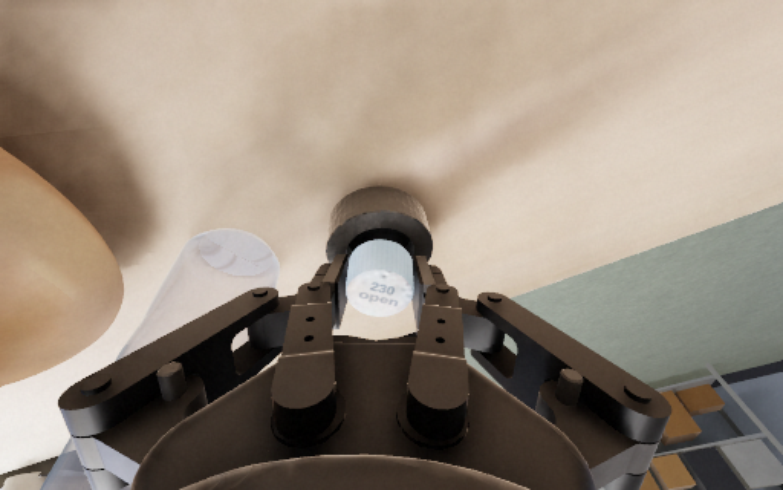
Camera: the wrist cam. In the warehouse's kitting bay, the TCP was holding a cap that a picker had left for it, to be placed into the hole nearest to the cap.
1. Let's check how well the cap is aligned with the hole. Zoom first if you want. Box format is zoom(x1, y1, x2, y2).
zoom(300, 170, 460, 330)
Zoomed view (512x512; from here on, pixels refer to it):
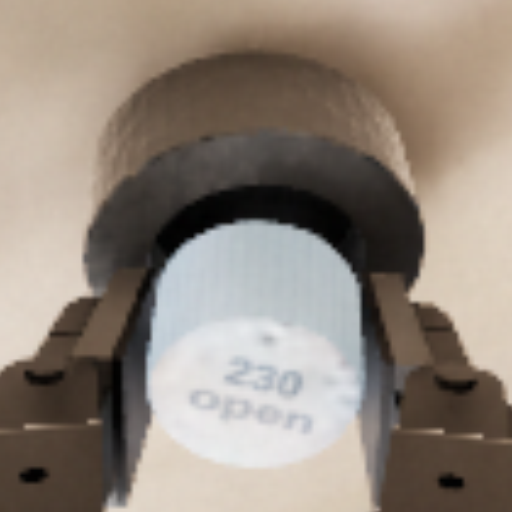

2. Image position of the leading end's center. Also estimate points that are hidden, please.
x=258, y=301

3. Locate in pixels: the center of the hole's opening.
x=257, y=267

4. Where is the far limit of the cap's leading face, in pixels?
x=264, y=374

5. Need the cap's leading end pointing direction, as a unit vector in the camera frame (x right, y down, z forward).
[0.00, -0.59, 0.81]

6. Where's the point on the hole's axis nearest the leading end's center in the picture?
x=258, y=283

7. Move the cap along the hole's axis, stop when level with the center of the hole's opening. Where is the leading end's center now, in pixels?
x=257, y=285

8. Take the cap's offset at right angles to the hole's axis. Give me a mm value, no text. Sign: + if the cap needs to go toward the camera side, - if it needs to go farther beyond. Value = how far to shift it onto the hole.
4.3

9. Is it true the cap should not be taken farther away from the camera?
Yes

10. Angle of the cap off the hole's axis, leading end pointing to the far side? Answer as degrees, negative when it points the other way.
8

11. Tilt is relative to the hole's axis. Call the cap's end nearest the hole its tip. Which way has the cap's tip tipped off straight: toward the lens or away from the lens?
Away from the lens, by 8°.
